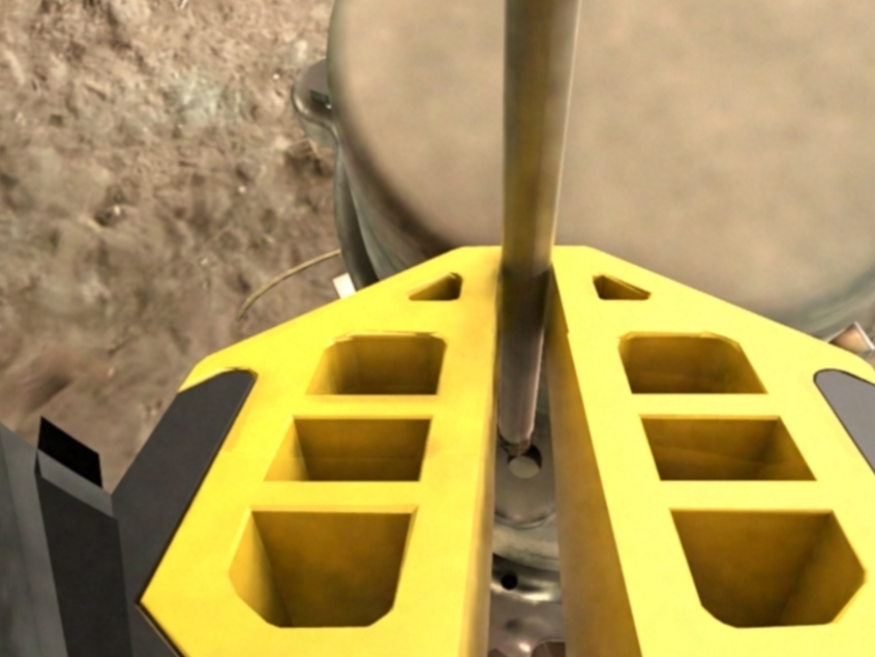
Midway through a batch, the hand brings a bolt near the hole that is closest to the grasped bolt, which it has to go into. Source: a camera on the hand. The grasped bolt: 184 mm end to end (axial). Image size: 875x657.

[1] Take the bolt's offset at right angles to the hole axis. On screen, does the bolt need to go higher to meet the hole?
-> No
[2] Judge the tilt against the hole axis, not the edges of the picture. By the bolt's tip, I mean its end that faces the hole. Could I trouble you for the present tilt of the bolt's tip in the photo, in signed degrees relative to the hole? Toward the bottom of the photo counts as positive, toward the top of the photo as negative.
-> +3°
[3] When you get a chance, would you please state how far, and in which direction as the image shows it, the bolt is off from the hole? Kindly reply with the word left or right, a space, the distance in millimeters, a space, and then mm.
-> left 1.6 mm
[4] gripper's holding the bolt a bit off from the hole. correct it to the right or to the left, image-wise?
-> to the right
